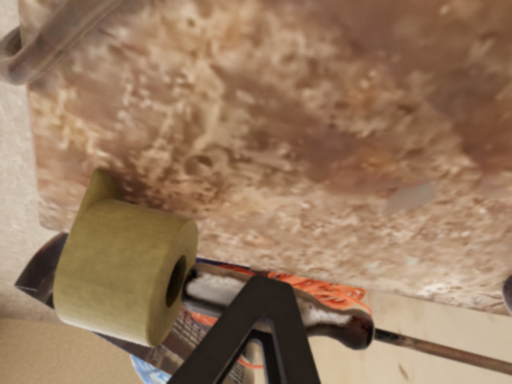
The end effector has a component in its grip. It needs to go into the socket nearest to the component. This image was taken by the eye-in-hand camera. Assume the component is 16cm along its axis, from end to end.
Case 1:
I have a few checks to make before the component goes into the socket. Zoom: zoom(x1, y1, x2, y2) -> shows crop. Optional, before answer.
zoom(140, 144, 380, 384)
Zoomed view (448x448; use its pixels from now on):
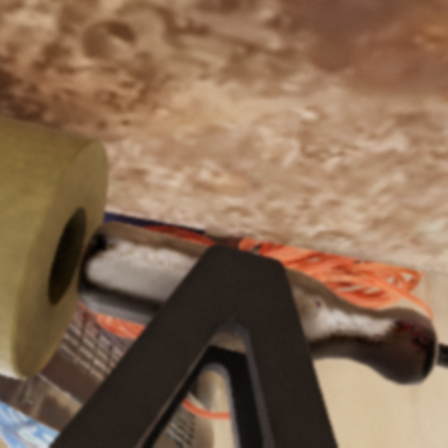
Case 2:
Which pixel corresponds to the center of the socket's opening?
(68, 255)
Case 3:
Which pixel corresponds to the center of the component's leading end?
(83, 259)
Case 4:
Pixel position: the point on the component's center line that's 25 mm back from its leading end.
(206, 291)
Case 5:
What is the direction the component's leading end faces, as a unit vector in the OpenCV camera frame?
[-0.97, -0.23, 0.08]
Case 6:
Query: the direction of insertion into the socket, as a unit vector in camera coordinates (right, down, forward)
[-0.97, -0.22, 0.10]
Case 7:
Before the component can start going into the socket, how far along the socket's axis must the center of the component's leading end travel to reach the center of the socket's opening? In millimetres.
3 mm
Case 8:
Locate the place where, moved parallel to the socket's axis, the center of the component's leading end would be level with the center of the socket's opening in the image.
(70, 256)
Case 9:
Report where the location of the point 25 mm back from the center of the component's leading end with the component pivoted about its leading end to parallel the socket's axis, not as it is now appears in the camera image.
(205, 291)
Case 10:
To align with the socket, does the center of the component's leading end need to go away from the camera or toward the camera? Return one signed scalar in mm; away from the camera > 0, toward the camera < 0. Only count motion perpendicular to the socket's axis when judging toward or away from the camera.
-2
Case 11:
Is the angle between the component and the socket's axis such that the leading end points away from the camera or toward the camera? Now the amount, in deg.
1 deg toward
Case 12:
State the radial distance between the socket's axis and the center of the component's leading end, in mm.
2
